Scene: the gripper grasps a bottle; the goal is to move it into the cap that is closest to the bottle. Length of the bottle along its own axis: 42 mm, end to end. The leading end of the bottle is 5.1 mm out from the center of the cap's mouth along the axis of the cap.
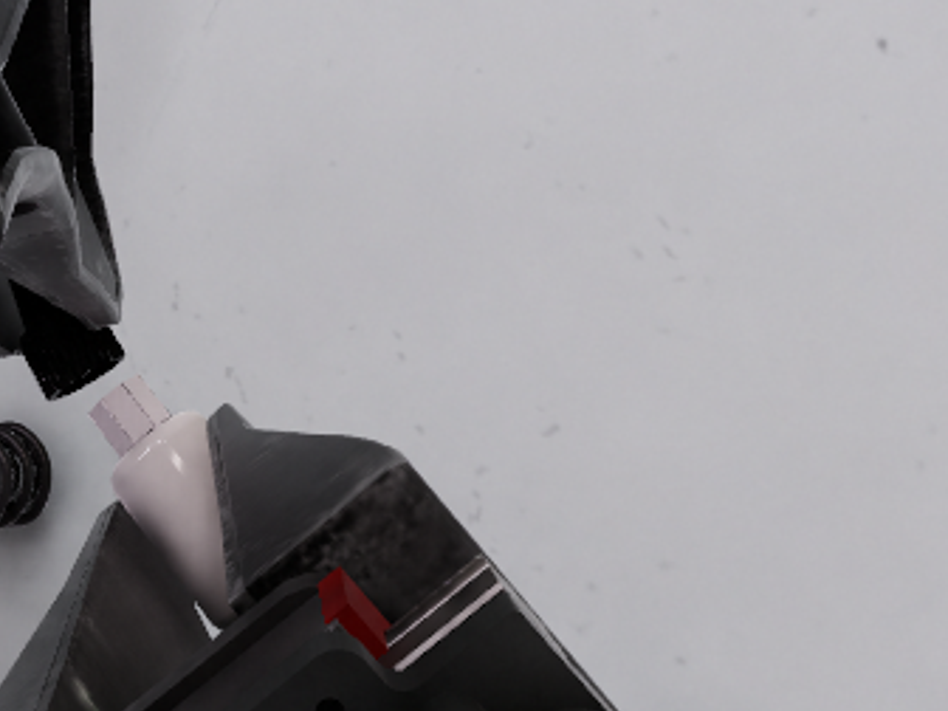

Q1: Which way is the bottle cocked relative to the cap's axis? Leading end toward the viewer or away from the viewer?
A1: away
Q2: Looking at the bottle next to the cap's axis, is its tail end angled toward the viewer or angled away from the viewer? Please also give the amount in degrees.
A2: 5° toward
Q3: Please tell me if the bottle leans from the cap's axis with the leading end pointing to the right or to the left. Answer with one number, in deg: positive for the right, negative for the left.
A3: -8
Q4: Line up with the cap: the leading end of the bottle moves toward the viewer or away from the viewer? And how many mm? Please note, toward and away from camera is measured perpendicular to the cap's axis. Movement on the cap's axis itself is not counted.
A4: Can't tell exactly from this view: probably between 13.0 mm toward and 4.0 mm away. A closer look or another angle would help.
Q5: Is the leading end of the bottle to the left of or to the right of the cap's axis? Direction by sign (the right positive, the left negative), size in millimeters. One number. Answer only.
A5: 2.7
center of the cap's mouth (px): (87, 378)
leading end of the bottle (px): (114, 395)
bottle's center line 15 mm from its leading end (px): (167, 464)
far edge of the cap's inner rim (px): (90, 382)
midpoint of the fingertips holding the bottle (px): (224, 515)
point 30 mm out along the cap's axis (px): (174, 532)
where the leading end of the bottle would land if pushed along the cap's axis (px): (100, 370)
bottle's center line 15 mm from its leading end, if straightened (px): (158, 472)
